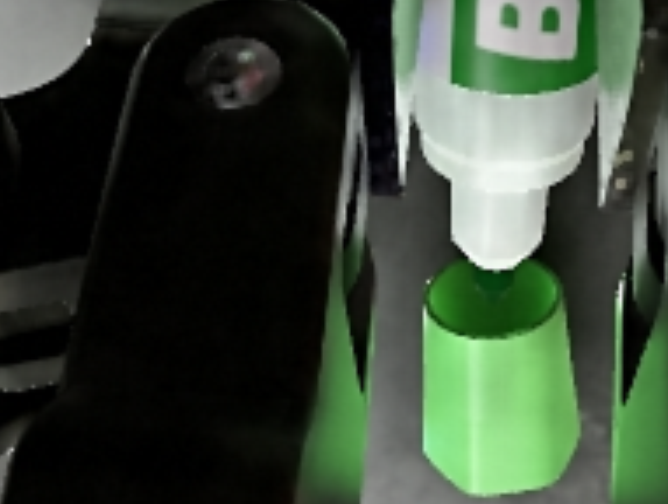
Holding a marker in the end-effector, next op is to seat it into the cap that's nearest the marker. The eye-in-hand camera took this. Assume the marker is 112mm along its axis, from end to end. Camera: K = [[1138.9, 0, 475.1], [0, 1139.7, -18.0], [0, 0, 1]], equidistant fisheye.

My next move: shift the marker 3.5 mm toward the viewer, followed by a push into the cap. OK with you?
No. That move goes the wrong way. Tilt the marker's back end 6 degrees to the left, pivoting on its leading end. Move the marker 3.5 mm away from the viewer. Then slide it straight in.
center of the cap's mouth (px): [492, 294]
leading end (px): [492, 299]
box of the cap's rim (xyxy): [429, 255, 555, 335]
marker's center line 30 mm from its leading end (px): [508, 46]
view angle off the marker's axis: 50 degrees
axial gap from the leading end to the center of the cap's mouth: 2.1 mm
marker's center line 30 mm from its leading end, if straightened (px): [475, 43]
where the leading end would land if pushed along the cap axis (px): [493, 314]
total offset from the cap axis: 3.5 mm
